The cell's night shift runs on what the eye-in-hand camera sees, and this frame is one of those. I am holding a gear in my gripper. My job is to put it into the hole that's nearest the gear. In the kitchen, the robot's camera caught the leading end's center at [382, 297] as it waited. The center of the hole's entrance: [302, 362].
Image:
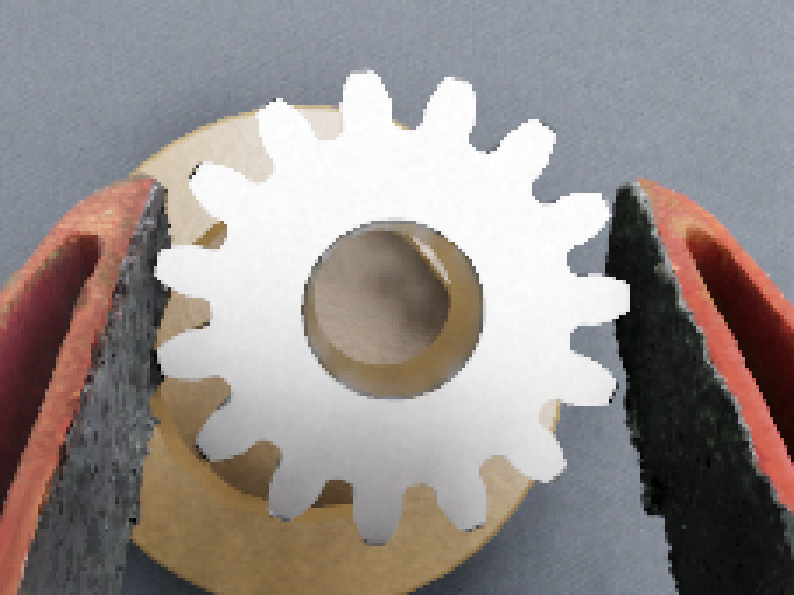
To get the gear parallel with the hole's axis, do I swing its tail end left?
Yes

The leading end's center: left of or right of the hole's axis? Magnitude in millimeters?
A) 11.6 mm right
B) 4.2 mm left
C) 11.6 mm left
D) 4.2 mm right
A

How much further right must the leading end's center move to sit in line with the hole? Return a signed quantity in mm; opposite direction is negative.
-11.6

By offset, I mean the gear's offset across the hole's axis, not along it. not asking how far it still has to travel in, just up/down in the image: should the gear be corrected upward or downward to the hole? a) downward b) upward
a

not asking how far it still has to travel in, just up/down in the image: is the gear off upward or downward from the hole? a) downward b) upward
b

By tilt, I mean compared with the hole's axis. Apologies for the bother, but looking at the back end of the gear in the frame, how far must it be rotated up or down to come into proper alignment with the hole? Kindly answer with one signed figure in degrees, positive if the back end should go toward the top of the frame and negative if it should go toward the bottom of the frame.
+3°

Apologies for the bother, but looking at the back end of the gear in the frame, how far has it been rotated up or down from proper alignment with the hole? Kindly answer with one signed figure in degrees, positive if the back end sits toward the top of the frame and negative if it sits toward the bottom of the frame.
-3°
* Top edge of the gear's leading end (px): [382, 108]
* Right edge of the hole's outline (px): [469, 362]
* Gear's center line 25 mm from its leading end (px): [393, 309]
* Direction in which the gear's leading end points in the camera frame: [-0.03, 0.20, 0.98]
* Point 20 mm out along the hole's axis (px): [289, 371]

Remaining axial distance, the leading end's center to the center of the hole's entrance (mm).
Unclear when looking along the axis: probably 27 to 43 mm. A side view would help.
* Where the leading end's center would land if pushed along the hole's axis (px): [383, 299]
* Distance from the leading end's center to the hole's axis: 14.8 mm
